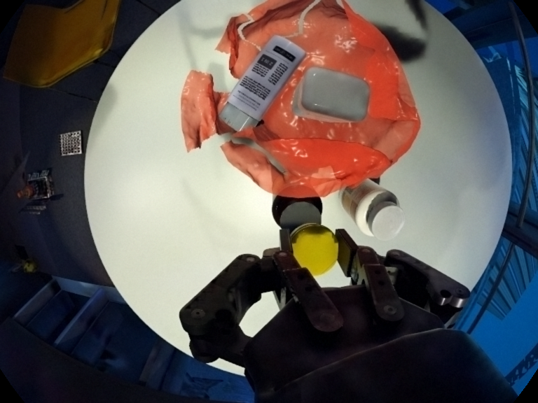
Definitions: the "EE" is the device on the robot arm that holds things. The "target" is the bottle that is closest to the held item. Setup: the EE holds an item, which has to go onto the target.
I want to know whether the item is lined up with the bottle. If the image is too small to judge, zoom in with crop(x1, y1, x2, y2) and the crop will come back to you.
crop(250, 170, 380, 300)
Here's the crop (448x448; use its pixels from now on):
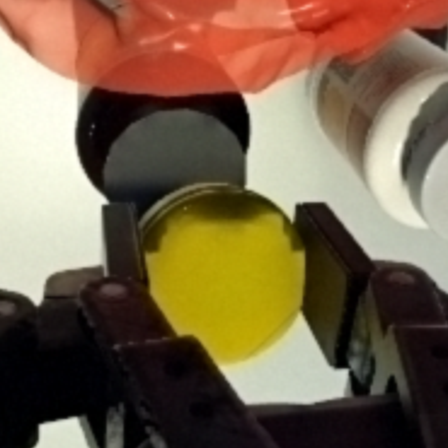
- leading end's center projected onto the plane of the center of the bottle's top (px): (198, 227)
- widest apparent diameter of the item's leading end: 170 px
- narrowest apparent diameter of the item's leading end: 160 px
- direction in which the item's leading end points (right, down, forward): [0.00, 0.00, 1.00]
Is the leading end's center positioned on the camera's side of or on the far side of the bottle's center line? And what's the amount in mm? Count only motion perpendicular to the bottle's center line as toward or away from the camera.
far side, 15.4 mm
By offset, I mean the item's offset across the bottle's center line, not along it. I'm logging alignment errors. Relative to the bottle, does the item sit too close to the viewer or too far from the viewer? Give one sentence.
It sits too far from the viewer.
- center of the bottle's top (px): (175, 178)
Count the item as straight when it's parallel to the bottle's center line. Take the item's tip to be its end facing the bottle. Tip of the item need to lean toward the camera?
Yes
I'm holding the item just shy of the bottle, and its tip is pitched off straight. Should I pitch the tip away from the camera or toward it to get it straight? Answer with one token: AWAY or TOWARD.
TOWARD
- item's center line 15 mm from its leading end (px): (222, 281)
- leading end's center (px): (209, 267)
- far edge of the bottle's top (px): (193, 238)
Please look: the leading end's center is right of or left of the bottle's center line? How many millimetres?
right, 1.8 mm
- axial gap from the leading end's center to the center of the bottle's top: 19.3 mm
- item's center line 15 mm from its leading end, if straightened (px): (220, 302)
